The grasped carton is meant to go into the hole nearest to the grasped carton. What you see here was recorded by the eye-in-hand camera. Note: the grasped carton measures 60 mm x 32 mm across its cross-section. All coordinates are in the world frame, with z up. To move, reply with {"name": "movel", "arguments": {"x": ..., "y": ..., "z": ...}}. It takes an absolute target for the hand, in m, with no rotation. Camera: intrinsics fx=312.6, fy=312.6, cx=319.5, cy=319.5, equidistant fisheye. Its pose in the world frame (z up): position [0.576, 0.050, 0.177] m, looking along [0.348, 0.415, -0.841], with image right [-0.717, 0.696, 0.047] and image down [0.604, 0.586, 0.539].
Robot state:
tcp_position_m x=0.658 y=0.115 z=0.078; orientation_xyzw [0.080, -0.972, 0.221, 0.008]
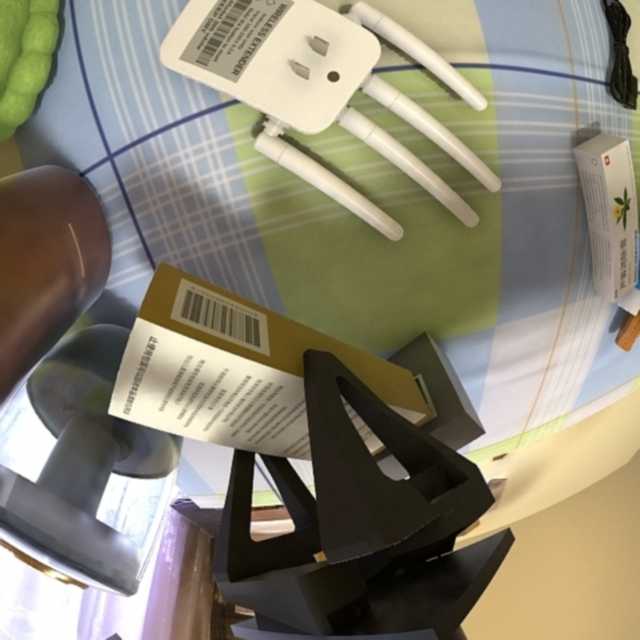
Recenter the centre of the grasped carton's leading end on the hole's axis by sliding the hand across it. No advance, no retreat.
{"name": "movel", "arguments": {"x": 0.661, "y": 0.115, "z": 0.072}}
